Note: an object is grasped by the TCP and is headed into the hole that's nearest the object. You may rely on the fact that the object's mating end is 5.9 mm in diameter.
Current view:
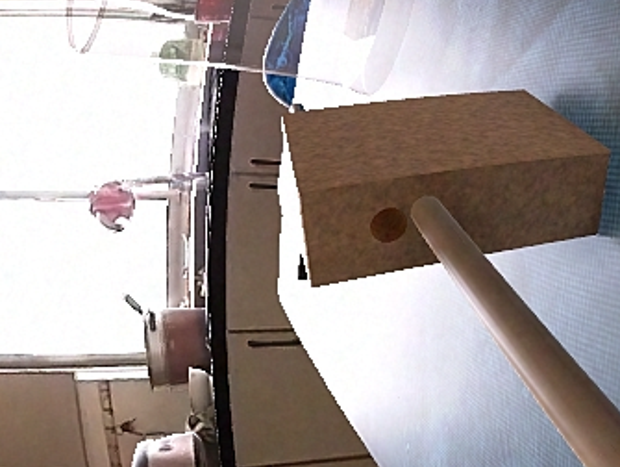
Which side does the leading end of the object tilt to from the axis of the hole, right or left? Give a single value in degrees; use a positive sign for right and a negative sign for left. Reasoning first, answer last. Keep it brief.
Leading end at x=424, y=208
30 mm back along its center line: x=507, y=318
If it were straight, that would be at x=495, y=318
The difference has a component of 10.3 px right
At about 8.15 px/mm, that's 10.3 / 8.15 = 1.3 mm
Its back end leans asin(1.3 / 30) = 2° that way, so its leading end points left
Answer: -2
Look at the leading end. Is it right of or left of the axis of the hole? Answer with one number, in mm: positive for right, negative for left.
+6.5
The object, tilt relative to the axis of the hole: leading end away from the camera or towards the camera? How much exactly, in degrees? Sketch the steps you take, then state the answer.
If it were straight, the object would be seen about 32° from end-on
It's seen about 34° from end-on
Its back end leans 34 - 32 = 2° away from the camera, so its leading end points towards the camera
Answer: Towards, 2 degrees
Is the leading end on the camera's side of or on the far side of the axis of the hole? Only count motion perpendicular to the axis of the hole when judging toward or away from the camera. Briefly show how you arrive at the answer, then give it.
Leading end at x=424, y=208, hole at x=388, y=225
Gap along the axis ≈ 6.6 mm
Pushed straight in, it lands at x=413, y=191
Its miss has a component of 16.7 px towards the camera
Scale that way ≈ 5.06 px/mm
Offset = 16.7 / 5.06 = 3.3 mm
Answer: Camera's side
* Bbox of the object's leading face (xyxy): [409, 194, 439, 223]
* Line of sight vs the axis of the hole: 31 degrees
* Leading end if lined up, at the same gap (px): x=398, y=244
